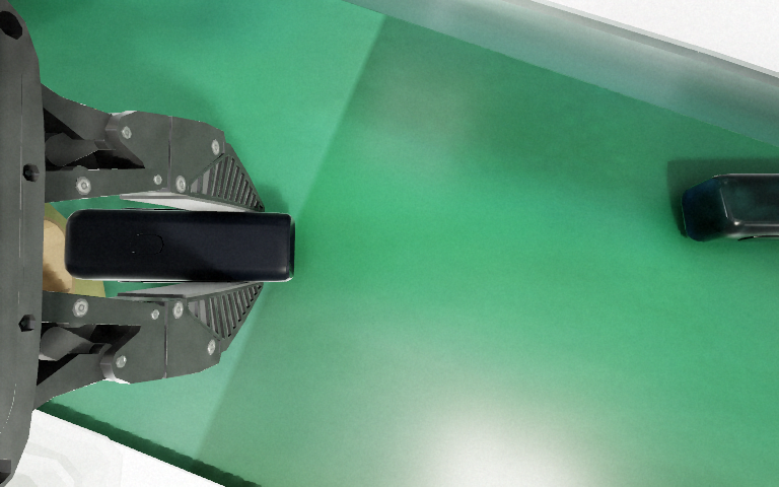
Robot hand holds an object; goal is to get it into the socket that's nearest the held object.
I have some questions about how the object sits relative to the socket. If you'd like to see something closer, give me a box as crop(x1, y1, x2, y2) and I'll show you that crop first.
crop(0, 90, 390, 480)
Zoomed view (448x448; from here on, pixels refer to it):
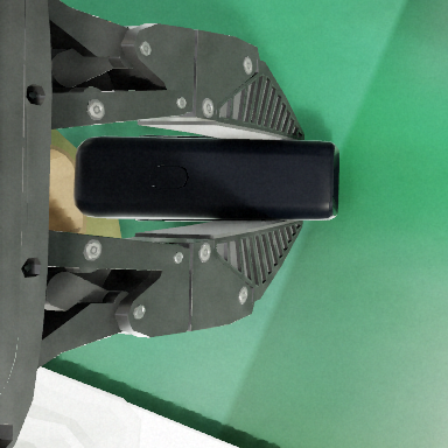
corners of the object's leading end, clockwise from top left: (72, 138), (121, 147), (117, 211), (68, 213)
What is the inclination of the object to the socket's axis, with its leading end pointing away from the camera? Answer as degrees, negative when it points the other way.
5
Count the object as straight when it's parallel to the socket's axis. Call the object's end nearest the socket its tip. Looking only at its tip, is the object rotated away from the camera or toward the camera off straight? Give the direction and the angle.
Away from the camera, 5°
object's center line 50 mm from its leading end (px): (224, 179)
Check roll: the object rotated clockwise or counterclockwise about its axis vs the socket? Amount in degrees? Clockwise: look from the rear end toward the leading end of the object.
counterclockwise, 9°
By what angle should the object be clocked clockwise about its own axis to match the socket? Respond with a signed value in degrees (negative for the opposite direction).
9
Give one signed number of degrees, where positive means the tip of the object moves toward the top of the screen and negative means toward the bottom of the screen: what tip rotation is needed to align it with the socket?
-17
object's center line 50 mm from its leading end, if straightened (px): (220, 142)
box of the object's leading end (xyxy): [68, 138, 121, 213]
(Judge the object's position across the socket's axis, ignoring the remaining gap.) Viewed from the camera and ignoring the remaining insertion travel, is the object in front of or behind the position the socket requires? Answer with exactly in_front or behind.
behind
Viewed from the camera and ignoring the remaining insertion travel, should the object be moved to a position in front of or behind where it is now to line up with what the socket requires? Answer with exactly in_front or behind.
in_front
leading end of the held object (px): (96, 177)
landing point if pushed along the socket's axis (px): (62, 187)
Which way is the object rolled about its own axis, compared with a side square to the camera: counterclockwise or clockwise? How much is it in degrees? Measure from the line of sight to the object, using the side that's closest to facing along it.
clockwise, 2°
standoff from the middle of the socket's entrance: 13.5 mm
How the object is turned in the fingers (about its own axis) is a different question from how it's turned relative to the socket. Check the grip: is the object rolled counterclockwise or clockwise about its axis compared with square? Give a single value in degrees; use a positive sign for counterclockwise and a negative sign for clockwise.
-3
